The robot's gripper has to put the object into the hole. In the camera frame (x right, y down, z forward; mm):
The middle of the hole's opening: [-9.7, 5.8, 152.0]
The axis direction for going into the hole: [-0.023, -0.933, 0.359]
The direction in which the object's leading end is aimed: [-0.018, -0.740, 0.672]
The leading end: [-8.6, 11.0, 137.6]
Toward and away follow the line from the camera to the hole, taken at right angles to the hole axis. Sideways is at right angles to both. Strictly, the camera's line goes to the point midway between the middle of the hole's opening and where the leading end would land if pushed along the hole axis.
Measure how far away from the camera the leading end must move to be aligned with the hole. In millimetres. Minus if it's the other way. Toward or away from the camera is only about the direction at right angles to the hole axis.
+11.6

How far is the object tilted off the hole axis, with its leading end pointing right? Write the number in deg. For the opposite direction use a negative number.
+1

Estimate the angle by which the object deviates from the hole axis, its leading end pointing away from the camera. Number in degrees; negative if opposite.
+21
